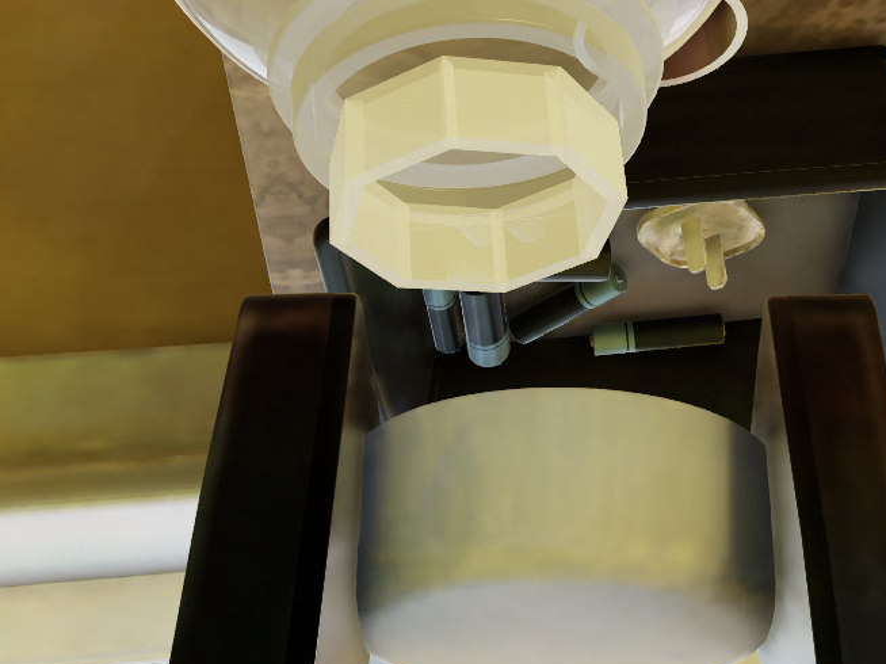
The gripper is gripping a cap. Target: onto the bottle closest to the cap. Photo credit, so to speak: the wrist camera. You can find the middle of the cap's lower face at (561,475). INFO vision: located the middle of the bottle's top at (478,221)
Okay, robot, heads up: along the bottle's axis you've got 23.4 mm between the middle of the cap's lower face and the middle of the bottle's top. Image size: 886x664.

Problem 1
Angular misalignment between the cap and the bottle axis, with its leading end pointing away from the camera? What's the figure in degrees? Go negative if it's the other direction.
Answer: -1
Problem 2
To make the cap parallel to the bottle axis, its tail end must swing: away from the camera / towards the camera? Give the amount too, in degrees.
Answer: Towards, 1 degree
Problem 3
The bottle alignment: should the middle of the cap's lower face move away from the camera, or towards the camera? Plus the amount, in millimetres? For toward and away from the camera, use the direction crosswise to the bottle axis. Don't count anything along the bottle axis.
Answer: Away, 5 mm
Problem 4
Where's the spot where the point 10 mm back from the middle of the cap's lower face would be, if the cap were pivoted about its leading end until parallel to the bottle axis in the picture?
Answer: (574,625)
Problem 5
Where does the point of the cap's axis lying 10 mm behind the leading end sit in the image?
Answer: (559,627)
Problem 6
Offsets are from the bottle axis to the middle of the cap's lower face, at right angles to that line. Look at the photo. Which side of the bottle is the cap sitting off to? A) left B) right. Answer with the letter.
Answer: B
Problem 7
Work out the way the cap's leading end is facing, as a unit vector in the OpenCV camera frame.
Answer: [0.00, -0.84, 0.54]
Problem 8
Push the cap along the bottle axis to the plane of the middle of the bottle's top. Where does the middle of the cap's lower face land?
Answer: (533,179)
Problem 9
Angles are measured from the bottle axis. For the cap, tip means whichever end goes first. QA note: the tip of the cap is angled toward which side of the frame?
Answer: Right
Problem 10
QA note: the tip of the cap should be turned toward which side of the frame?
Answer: Left
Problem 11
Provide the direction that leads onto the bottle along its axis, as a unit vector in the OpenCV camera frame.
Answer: [-0.10, -0.84, 0.54]
